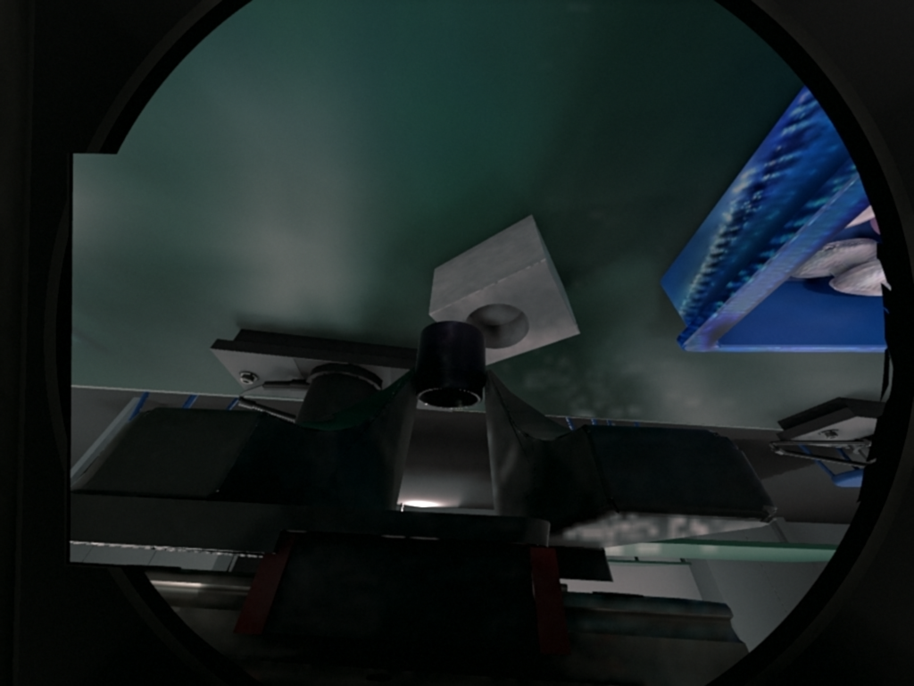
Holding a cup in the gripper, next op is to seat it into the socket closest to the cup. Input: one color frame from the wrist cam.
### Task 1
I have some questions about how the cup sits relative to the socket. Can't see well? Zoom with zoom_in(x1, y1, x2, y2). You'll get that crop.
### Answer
zoom_in(340, 220, 580, 460)
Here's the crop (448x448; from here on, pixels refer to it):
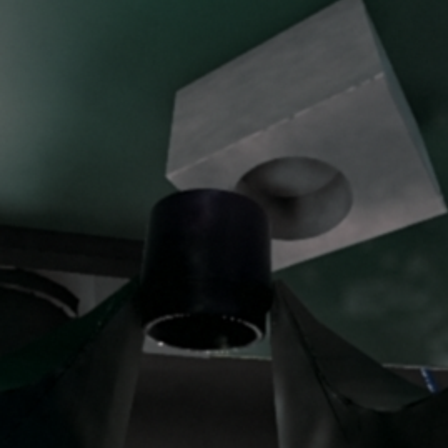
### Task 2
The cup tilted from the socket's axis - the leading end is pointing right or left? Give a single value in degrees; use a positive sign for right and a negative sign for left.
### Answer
1
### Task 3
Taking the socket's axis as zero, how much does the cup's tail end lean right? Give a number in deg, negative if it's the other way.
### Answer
-1
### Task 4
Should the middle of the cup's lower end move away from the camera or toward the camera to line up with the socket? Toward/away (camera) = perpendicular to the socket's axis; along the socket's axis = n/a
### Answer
Away
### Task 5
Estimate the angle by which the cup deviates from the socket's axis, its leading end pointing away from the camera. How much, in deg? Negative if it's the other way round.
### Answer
-10
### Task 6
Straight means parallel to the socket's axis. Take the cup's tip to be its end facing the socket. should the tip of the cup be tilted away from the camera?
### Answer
yes
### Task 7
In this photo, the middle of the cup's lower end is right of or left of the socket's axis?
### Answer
Left
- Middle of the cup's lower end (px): (210, 221)
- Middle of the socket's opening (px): (291, 202)
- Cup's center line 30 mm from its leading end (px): (206, 314)
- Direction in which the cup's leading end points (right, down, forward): [0.03, -0.87, 0.50]
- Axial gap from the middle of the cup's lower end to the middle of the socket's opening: 13 mm
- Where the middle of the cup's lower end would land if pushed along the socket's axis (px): (211, 192)
